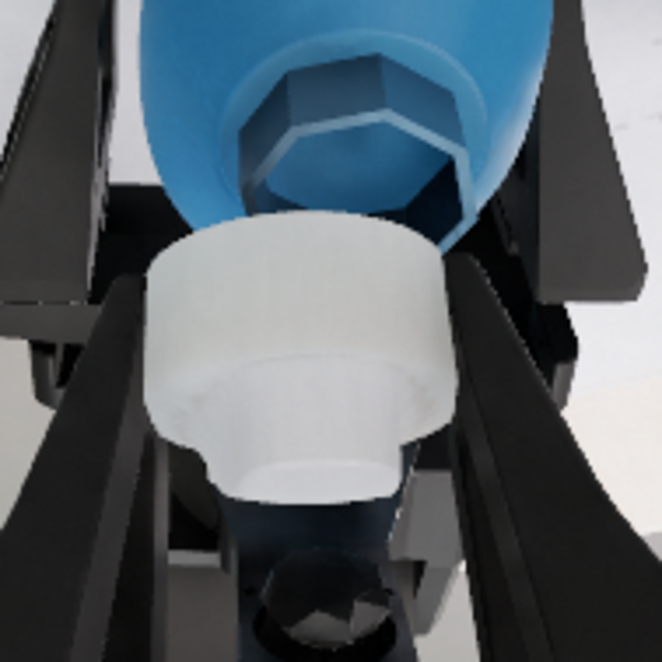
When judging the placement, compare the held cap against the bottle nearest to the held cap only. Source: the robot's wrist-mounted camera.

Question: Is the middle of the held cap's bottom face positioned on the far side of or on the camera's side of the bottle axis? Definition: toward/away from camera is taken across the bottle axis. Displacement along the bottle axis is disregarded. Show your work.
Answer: Leading end at (295, 282), bottle at (359, 205)
Gap along the axis ≈ 8.8 mm
Pushed straight on, it lands at (292, 225)
Its miss has a component of 14.7 px away from the camera
Scale that way ≈ 6.75 px/mm
Offset = 14.7 / 6.75 = 2.2 mm
Answer: far side
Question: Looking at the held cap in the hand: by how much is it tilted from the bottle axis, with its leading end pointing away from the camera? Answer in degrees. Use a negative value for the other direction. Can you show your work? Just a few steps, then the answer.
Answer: Leading end at (295, 282)
20 mm back along its center line: (305, 470)
If it were straight, that would be at (303, 435)
The difference has a component of 46.2 px away from the camera
At about 6.62 px/mm, that's 46.2 / 6.62 = 7.0 mm
Its back end leans asin(7.0 / 20) = 20° that way, so its leading end points towards the camera
Answer: -20
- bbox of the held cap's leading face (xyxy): [145, 211, 445, 339]
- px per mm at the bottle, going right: 9.2
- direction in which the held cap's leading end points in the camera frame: [-0.02, -0.85, 0.52]
